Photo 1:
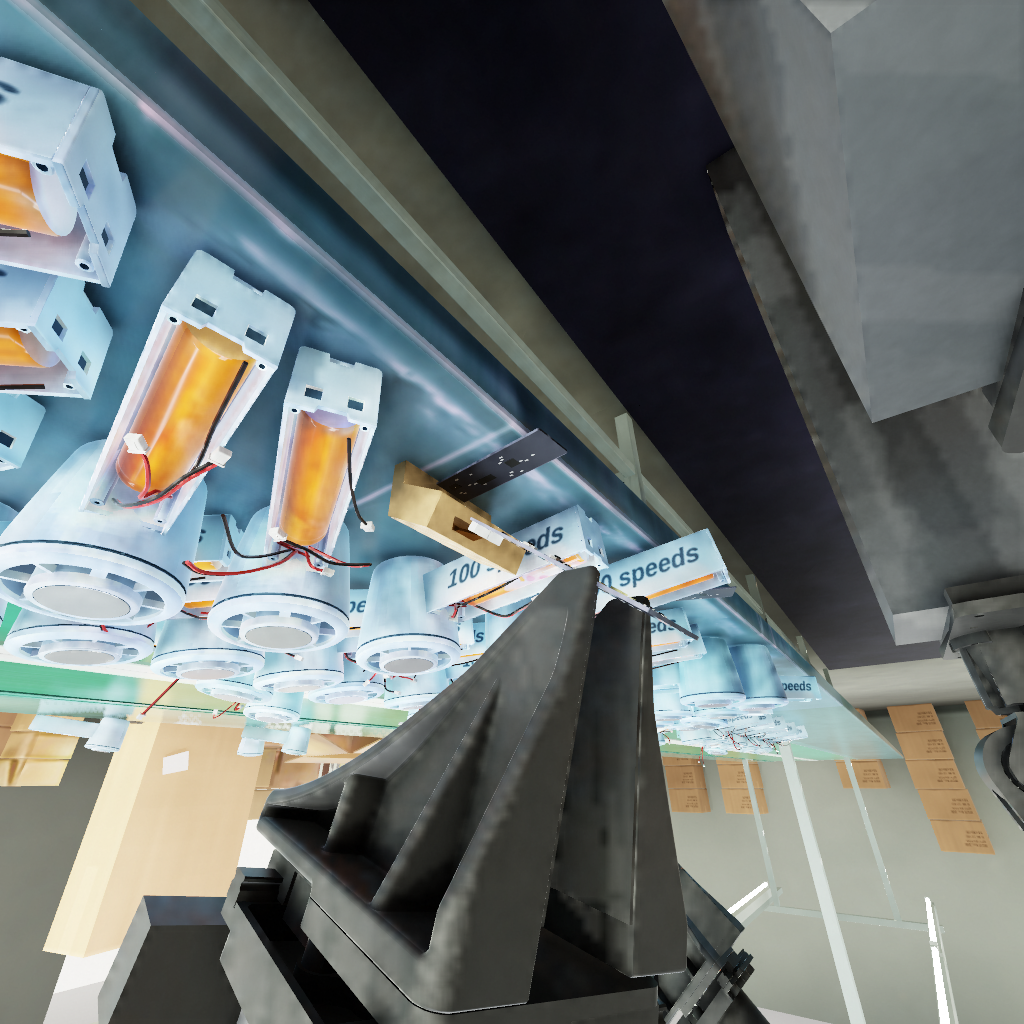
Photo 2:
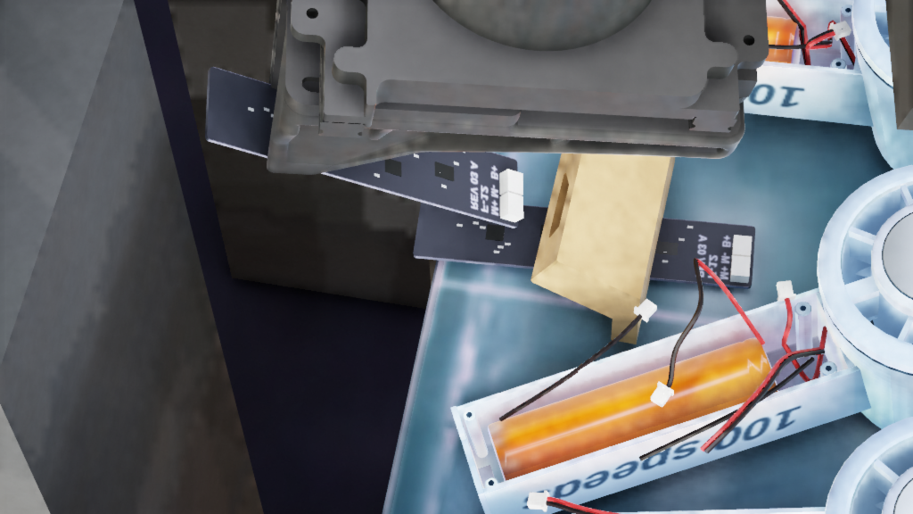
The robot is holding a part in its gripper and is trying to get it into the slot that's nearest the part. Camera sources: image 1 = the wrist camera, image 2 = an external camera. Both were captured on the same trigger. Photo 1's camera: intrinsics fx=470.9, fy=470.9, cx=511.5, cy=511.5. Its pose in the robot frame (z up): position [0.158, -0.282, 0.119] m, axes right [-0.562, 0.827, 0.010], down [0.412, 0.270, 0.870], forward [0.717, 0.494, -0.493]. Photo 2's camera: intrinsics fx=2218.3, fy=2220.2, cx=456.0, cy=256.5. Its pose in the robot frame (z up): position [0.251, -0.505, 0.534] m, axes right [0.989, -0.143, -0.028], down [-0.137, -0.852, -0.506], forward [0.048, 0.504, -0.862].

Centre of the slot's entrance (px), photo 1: x=469, y=531
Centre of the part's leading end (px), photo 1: x=486, y=532
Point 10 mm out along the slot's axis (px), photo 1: x=485, y=536
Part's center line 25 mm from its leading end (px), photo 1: x=518, y=549
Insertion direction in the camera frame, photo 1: [-0.73, -0.15, 0.67]
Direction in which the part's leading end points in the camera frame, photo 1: [-0.49, -0.20, 0.85]
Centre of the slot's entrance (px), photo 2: x=560, y=202
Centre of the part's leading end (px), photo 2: x=520, y=192
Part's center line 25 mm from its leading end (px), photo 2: x=443, y=168
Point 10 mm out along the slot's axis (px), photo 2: x=528, y=187
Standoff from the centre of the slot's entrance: 11.3 mm
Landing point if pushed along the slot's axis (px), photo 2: x=557, y=209
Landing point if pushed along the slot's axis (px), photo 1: x=467, y=527
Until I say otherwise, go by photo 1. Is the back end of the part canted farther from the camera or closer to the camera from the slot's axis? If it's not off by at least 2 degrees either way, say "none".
Closer
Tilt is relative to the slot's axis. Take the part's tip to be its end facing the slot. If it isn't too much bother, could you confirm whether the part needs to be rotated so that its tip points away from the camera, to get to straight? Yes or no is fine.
No
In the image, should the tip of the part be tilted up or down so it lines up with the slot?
down
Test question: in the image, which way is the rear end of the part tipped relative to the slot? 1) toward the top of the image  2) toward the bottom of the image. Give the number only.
2
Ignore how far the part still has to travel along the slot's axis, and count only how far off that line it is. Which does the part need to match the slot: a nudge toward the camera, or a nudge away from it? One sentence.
It needs a nudge away from the camera.
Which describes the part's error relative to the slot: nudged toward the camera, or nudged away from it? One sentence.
It's nudged toward the camera.
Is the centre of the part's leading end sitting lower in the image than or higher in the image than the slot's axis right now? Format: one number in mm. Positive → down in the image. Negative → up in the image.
-1.3
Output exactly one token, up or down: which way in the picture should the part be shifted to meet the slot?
down
